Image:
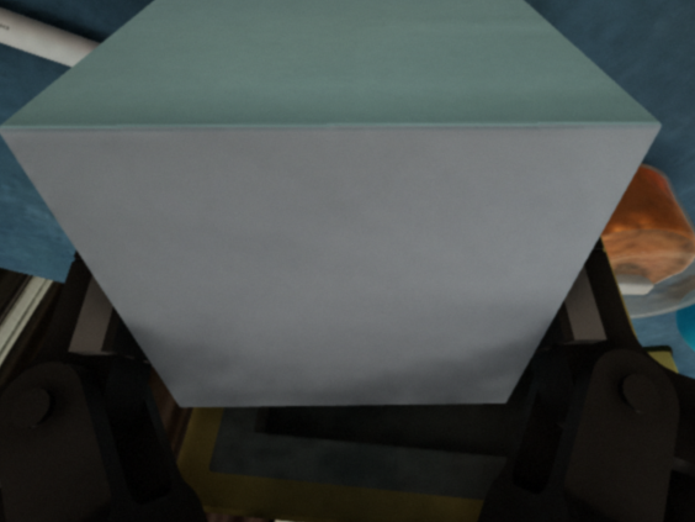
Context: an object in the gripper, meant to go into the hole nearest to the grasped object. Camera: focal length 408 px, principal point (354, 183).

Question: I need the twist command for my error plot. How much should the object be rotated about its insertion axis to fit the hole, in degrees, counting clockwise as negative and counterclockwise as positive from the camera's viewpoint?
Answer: -5°
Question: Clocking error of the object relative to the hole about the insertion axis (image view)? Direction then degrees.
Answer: CCW 5 deg
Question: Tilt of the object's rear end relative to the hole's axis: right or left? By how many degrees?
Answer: 2° left
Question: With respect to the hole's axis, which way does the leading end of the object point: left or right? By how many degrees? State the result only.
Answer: 2° right
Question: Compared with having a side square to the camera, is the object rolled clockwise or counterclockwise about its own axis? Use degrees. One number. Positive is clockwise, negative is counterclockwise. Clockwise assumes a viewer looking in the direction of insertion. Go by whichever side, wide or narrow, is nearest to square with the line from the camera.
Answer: 2
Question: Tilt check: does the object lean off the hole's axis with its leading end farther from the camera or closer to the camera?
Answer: Closer
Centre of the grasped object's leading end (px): (344, 274)
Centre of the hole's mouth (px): (409, 298)
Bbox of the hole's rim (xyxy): [253, 190, 572, 463]
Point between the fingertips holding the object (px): (341, 173)
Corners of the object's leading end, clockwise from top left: (243, 193), (446, 191), (506, 404), (178, 408)
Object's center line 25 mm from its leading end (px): (343, 208)
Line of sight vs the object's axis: 38°
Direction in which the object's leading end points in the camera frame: [0.00, 0.77, 0.64]
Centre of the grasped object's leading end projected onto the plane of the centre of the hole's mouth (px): (345, 290)
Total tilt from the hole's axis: 11°
